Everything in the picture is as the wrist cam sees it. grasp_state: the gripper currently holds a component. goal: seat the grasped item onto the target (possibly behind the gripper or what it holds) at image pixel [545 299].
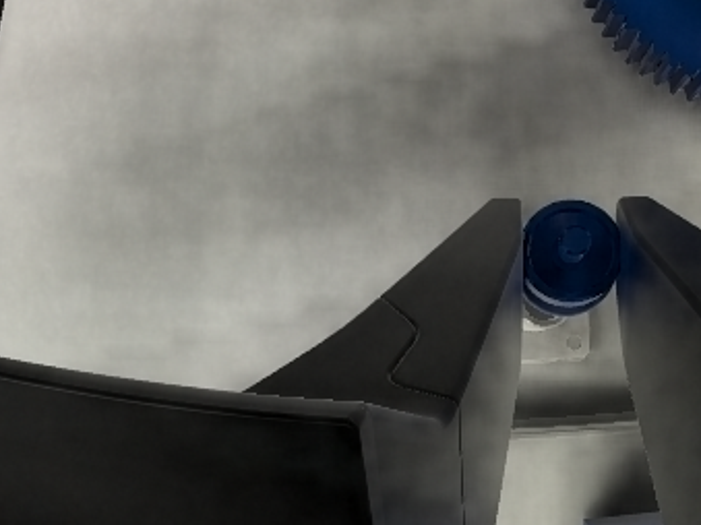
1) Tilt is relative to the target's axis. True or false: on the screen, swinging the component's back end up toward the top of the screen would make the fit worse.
True

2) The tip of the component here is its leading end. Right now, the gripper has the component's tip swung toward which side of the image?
Right

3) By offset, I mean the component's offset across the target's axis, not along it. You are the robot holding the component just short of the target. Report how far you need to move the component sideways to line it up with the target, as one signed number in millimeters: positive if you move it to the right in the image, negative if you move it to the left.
-2 mm

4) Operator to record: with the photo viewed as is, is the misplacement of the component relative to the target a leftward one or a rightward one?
Rightward

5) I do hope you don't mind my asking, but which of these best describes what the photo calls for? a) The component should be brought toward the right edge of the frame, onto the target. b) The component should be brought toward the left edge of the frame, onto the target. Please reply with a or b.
b

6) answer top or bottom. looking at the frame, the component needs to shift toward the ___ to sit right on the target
bottom

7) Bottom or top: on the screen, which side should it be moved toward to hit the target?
bottom

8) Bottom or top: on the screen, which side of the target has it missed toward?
top
